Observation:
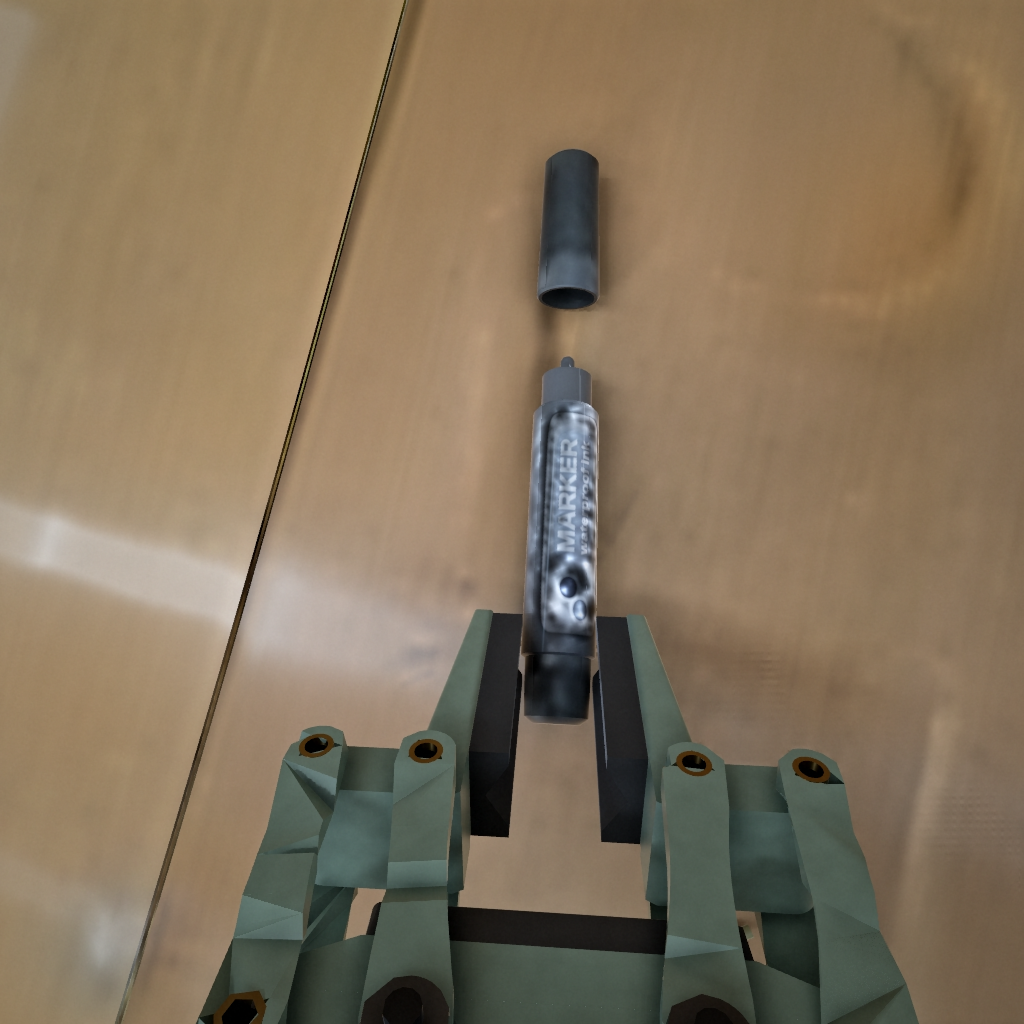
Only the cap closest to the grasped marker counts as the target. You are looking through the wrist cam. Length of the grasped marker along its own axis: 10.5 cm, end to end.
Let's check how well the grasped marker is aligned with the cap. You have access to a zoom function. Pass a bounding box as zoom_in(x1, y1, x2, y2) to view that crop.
zoom_in(460, 220, 810, 570)
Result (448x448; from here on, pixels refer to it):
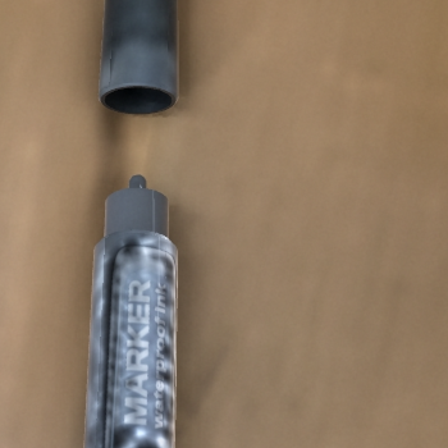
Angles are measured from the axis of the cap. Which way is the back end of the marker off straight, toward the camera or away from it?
Toward the camera, by 14°.
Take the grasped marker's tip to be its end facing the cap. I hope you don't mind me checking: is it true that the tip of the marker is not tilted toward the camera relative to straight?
Yes
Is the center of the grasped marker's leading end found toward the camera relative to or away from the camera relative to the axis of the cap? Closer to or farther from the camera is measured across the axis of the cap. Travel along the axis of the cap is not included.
Toward
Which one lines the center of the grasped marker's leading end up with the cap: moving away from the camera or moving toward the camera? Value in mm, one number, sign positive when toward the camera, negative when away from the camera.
-3.0
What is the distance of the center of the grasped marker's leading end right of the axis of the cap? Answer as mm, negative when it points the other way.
0.5
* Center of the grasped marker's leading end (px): (138, 175)
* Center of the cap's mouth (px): (138, 100)
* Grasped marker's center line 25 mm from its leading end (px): (134, 273)
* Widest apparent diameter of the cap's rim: 67 px
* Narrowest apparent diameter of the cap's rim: 26 px
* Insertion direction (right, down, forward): [0.04, -1.00, 0.08]
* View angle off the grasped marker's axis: 59°
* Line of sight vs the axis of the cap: 69°
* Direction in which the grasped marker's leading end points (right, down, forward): [0.05, -0.95, 0.31]
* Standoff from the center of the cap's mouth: 19.2 mm
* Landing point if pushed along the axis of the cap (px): (140, 95)
